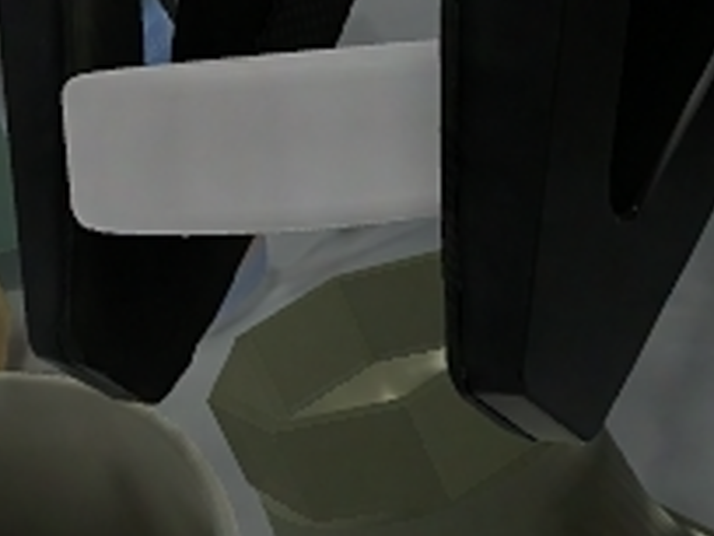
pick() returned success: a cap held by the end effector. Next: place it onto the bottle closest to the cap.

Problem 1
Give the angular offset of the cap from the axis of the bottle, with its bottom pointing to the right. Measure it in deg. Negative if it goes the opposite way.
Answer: -20
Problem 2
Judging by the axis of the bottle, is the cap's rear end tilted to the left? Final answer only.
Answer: No
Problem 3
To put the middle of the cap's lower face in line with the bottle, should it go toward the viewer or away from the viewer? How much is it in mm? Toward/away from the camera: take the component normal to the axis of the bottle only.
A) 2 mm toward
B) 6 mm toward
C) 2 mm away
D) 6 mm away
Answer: C
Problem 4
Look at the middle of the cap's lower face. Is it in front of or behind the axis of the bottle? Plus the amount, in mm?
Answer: In front, 2 mm
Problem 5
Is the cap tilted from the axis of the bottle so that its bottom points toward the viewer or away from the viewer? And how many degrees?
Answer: Toward, 14°
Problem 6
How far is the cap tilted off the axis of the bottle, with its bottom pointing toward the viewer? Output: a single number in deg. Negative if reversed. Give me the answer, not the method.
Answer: 14
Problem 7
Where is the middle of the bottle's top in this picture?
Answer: (366, 335)
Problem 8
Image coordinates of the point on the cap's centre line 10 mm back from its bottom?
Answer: (273, 78)
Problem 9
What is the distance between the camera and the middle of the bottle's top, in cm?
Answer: 13.8 cm
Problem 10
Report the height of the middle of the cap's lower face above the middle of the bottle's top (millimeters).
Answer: 12 mm
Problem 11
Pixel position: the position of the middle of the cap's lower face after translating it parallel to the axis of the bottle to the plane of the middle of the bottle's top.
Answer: (353, 353)
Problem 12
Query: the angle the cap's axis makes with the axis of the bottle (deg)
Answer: 24°
